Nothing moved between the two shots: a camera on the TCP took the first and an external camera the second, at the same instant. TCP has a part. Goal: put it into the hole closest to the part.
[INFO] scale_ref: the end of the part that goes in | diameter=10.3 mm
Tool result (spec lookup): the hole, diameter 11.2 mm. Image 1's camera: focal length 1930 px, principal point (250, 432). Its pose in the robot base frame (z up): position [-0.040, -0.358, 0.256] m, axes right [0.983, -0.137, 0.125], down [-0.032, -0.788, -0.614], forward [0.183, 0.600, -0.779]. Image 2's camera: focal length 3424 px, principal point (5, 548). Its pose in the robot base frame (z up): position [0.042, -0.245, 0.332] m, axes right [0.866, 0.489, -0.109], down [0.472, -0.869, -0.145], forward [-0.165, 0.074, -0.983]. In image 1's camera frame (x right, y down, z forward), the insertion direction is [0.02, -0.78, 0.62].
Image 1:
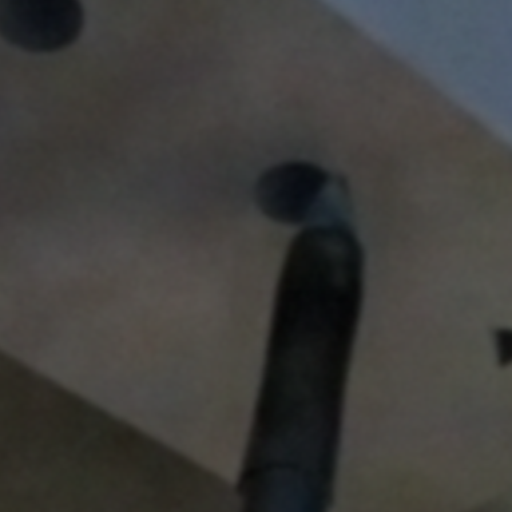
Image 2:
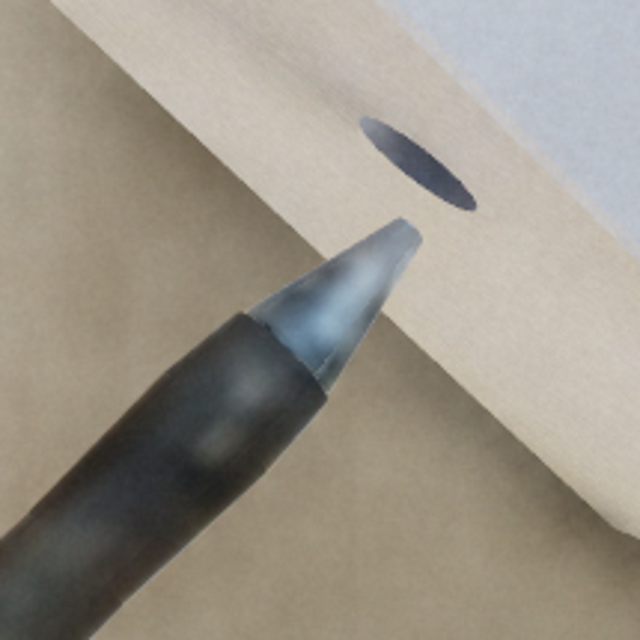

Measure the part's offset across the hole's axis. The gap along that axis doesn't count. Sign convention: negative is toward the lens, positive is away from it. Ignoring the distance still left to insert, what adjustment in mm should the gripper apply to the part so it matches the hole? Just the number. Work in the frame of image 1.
8.5
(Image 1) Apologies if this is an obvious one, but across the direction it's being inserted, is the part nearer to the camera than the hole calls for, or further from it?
nearer
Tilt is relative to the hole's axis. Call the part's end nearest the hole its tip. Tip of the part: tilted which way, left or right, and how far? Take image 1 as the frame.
6.3° to the right
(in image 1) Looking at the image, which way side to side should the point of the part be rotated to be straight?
Left
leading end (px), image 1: (338, 178)
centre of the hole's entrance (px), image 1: (295, 194)
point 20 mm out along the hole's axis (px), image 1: (294, 309)
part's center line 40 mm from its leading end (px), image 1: (300, 426)
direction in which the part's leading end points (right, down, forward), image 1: [0.13, -0.77, 0.63]
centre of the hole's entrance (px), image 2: (417, 164)
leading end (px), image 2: (412, 227)
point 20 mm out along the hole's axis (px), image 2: (251, 372)
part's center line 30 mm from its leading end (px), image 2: (117, 523)
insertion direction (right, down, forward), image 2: [0.62, -0.78, 0.05]
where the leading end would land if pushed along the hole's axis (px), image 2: (463, 163)
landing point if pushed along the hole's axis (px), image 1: (337, 145)
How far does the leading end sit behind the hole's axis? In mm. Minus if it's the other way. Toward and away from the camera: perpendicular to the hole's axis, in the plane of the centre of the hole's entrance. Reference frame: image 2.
-9.7
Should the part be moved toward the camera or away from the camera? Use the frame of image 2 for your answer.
away from the camera
